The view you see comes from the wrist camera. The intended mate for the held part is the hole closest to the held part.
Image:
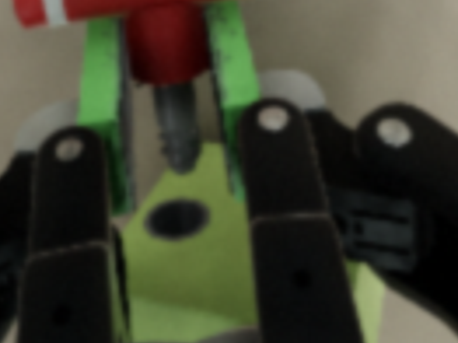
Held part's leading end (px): (184, 169)
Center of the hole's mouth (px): (177, 218)
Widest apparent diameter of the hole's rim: 55 px
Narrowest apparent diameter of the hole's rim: 34 px
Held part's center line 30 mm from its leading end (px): (166, 38)
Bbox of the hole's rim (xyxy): [149, 201, 204, 236]
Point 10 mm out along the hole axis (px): (172, 176)
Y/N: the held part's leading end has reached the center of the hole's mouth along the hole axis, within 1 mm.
No
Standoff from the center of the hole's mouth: 1.67 cm
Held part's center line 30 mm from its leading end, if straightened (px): (168, 38)
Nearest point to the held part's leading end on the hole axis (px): (168, 149)
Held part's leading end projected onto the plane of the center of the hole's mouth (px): (192, 242)
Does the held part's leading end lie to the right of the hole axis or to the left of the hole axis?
Right
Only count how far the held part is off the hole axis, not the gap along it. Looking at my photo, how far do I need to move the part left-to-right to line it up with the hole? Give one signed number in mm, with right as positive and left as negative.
-3.0 mm
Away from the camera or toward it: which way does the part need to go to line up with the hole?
away
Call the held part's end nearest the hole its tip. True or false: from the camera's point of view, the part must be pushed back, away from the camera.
True
